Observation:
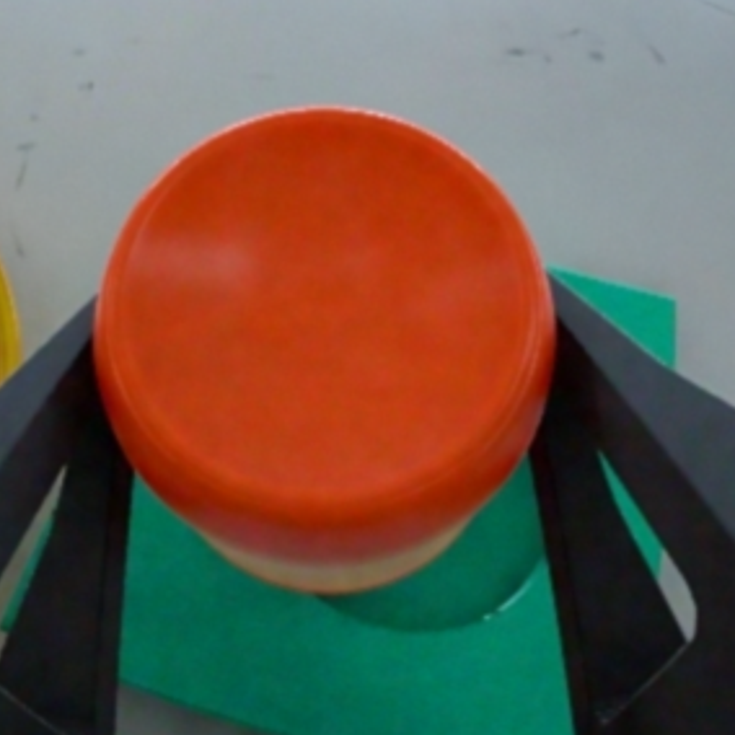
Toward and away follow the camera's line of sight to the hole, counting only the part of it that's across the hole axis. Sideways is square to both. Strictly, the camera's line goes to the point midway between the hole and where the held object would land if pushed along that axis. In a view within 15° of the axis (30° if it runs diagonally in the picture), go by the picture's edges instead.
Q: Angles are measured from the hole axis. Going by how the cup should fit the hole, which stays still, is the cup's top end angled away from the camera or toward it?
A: The top end is angled 13 degrees toward the camera.
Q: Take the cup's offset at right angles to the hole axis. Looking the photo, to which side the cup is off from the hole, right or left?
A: Left
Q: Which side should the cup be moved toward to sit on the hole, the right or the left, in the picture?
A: right
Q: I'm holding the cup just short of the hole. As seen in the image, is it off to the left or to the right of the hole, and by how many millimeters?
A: To the left, 21.8 mm
